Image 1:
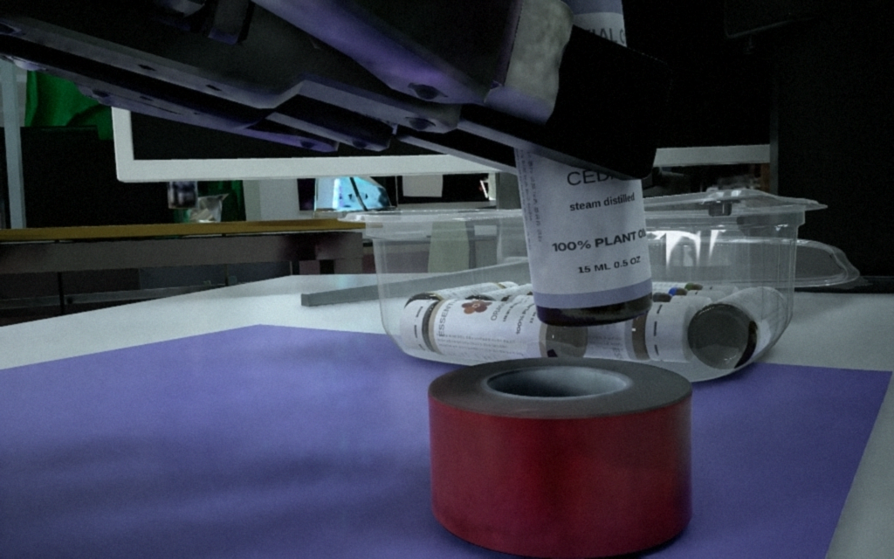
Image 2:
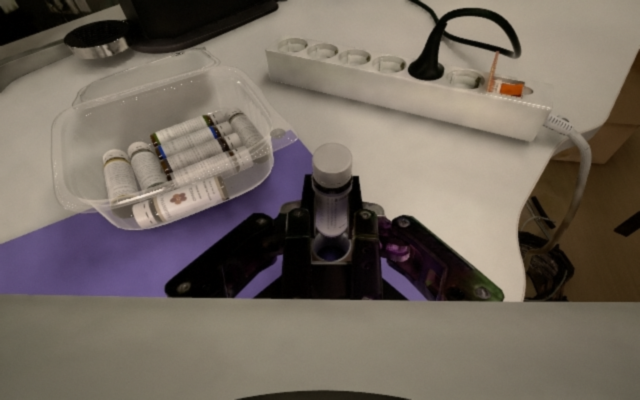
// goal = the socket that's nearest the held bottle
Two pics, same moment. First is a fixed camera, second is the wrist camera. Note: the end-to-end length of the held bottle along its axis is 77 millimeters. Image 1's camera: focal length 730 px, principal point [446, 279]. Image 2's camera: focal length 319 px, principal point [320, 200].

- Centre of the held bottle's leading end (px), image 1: [594, 314]
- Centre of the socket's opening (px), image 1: [555, 381]
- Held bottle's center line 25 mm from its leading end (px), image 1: [579, 191]
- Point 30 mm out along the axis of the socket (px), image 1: [552, 230]
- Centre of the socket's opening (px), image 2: [331, 244]
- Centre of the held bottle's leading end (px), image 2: [331, 224]
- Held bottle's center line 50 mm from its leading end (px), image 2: [332, 185]
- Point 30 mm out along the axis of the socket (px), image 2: [331, 221]
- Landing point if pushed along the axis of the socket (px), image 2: [331, 233]
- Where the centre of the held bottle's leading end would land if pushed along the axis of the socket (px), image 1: [596, 376]
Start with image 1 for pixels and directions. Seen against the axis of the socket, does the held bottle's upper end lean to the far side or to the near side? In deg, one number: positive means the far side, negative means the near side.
-5
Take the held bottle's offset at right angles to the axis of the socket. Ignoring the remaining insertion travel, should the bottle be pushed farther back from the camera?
No.
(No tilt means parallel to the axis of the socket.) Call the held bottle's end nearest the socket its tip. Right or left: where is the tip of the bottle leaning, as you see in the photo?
right
